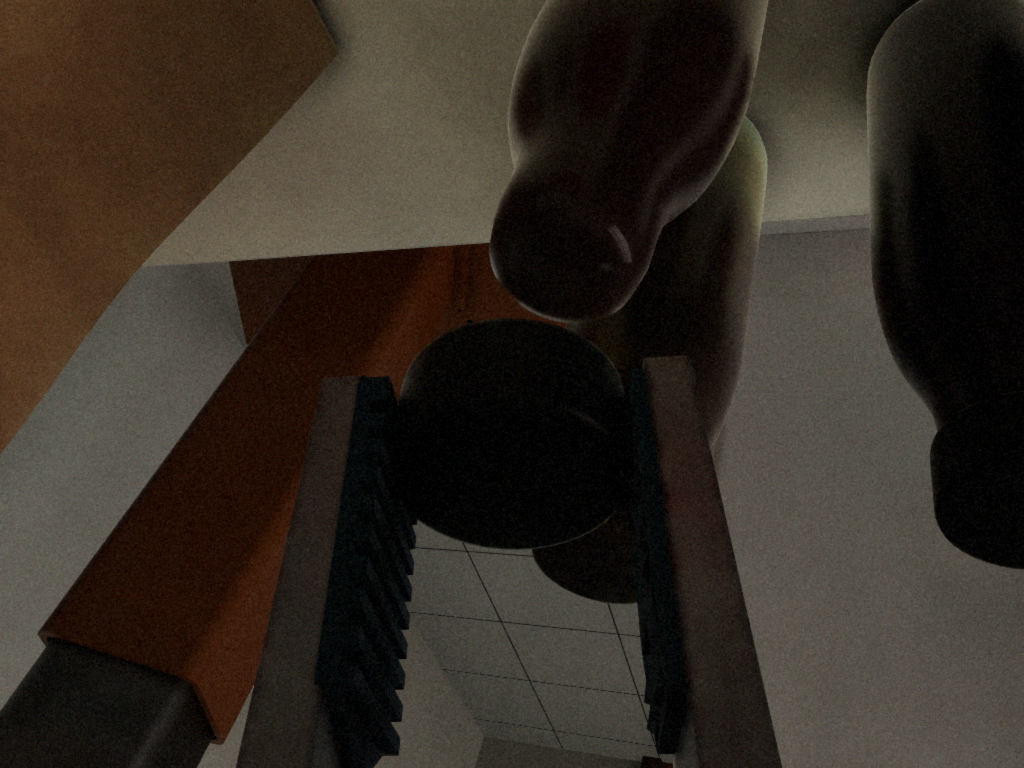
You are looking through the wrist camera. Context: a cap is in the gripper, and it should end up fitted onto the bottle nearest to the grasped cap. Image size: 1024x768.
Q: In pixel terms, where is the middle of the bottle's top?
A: [559, 272]
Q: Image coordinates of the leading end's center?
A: [513, 400]
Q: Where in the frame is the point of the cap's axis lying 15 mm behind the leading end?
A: [509, 483]
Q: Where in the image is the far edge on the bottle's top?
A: [541, 318]
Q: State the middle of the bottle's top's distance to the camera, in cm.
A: 13.8 cm
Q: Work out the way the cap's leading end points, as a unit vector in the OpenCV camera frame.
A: [0.03, -0.70, 0.71]
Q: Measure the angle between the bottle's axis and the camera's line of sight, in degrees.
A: 39 deg
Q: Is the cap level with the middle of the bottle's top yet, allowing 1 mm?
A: No
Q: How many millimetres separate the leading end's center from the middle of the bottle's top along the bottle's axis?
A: 26.9 mm
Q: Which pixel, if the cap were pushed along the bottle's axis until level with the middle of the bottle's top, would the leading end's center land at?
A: [557, 285]
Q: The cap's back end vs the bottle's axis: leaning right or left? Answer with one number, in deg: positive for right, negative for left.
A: 13
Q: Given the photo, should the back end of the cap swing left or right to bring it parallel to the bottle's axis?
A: Left
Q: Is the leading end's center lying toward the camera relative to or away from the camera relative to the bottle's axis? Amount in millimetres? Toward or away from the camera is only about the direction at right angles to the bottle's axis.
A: Away, 2.7 mm
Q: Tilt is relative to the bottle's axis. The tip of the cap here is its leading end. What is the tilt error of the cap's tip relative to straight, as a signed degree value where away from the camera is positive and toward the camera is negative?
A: +4°
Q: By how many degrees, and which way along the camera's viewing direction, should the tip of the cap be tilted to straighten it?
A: 4° toward the camera
